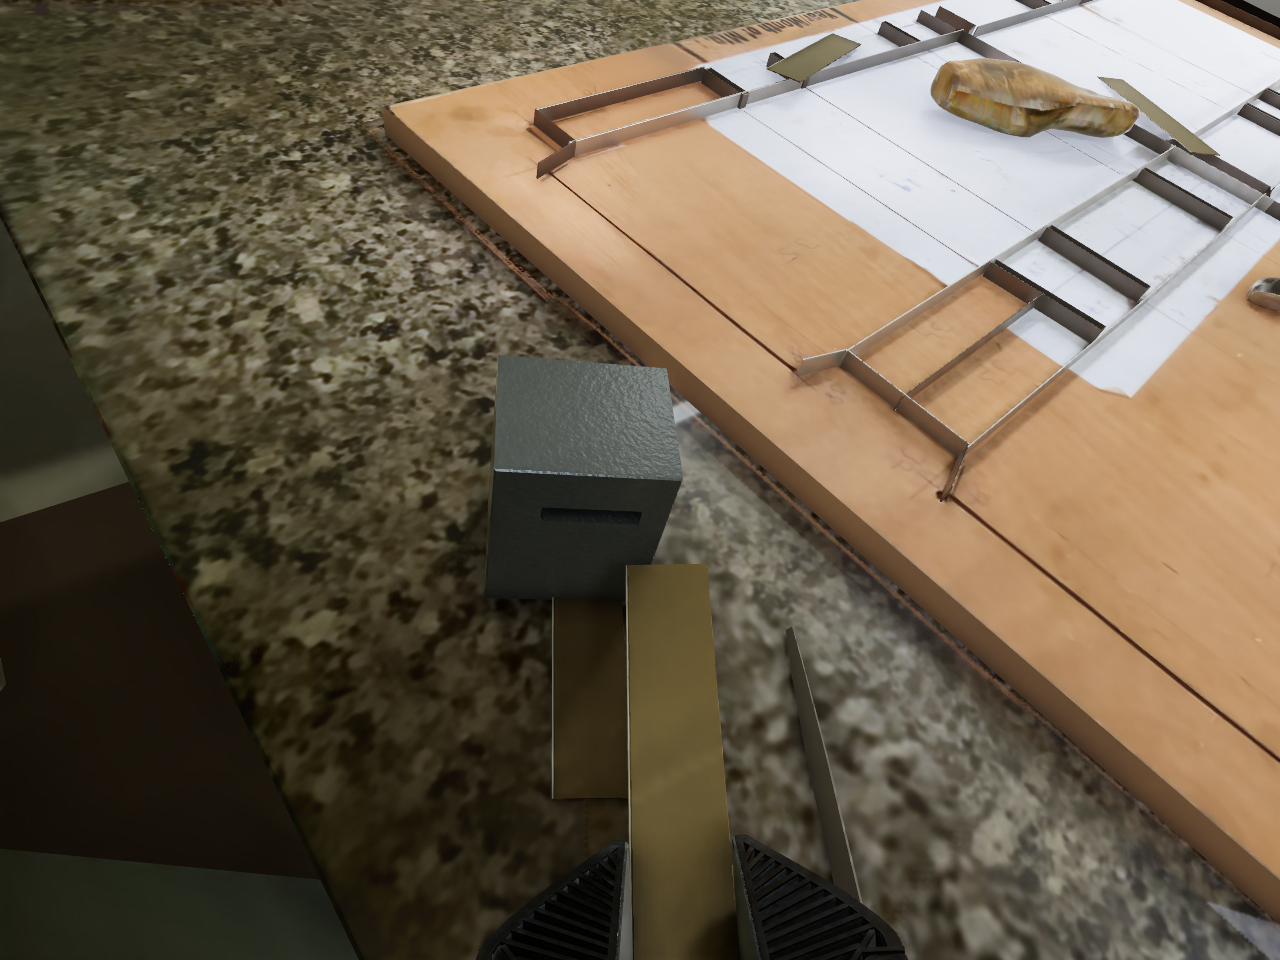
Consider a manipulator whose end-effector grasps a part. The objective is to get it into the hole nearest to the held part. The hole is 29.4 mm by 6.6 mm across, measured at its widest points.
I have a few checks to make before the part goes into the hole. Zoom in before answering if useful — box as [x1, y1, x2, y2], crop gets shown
[380, 320, 830, 770]
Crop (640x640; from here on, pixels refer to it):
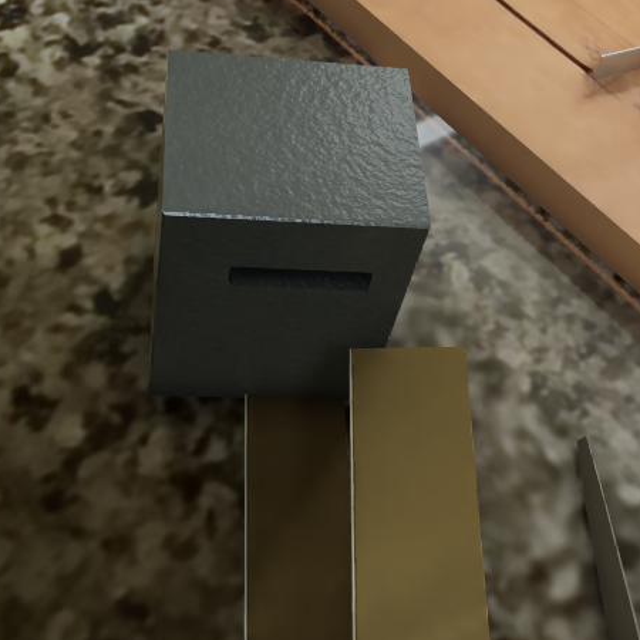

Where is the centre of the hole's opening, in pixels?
(300, 279)

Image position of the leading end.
(407, 348)

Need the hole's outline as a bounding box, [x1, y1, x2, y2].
[228, 266, 372, 291]

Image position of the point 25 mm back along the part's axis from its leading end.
(412, 460)

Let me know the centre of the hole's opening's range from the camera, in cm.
23.3 cm

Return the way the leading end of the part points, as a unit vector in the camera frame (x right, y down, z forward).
[-0.02, -0.79, 0.61]

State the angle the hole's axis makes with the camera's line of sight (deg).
55

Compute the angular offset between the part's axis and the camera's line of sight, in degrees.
59

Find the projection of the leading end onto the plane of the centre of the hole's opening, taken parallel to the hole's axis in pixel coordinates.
(400, 296)

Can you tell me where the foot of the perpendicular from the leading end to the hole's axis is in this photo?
(303, 332)

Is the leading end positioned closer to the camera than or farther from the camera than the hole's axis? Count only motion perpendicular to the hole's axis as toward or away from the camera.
Farther

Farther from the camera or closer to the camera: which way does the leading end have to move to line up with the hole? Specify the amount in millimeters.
9.5 mm closer

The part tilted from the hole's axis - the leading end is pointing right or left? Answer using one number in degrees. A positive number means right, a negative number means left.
4

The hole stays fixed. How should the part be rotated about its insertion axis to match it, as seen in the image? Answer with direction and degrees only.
clockwise 11 degrees

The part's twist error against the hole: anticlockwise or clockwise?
The twist error is anticlockwise.
